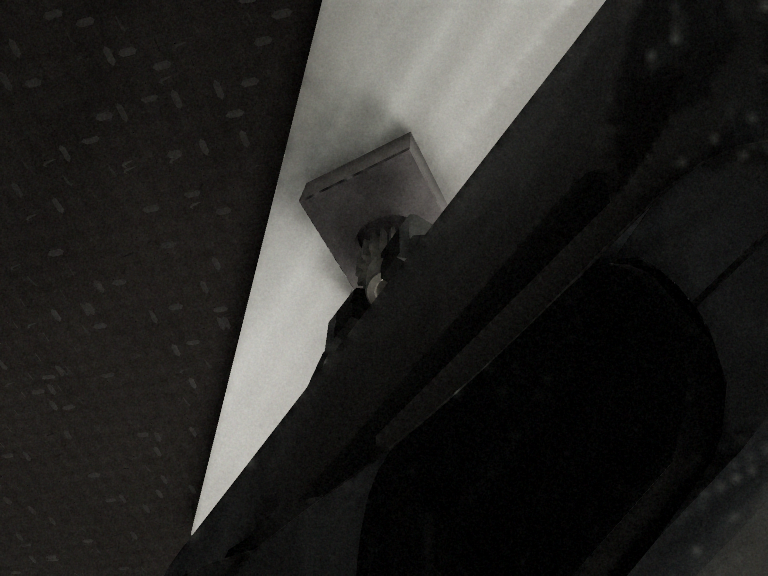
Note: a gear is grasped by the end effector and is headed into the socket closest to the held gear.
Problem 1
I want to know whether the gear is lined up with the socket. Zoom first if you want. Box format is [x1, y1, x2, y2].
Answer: [330, 190, 470, 330]
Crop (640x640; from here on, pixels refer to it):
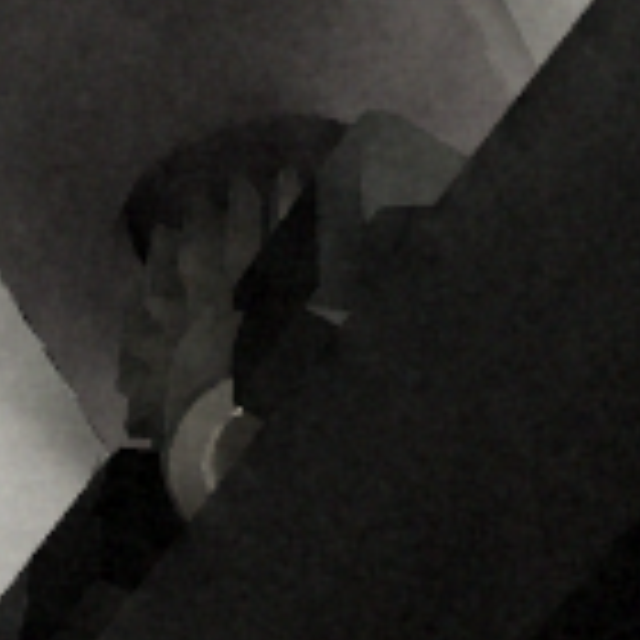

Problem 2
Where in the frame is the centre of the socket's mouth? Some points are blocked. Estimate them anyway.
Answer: (283,273)

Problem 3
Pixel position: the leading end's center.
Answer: (287,314)

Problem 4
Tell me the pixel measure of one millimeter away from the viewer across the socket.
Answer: 12.9

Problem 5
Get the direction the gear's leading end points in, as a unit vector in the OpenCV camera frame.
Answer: [0.02, -0.51, 0.86]

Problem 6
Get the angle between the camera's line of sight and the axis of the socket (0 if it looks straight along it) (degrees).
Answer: 27 degrees

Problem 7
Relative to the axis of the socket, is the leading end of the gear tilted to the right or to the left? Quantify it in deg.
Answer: left, 2 degrees

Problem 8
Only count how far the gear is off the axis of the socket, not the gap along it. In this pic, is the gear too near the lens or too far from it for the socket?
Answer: Too far

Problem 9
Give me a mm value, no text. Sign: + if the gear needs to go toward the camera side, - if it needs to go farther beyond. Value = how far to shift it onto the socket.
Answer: 2.6

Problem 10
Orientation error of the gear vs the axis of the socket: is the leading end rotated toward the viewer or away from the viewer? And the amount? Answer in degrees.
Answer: toward, 1 degree

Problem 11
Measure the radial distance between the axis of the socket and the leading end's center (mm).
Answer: 2.6 mm
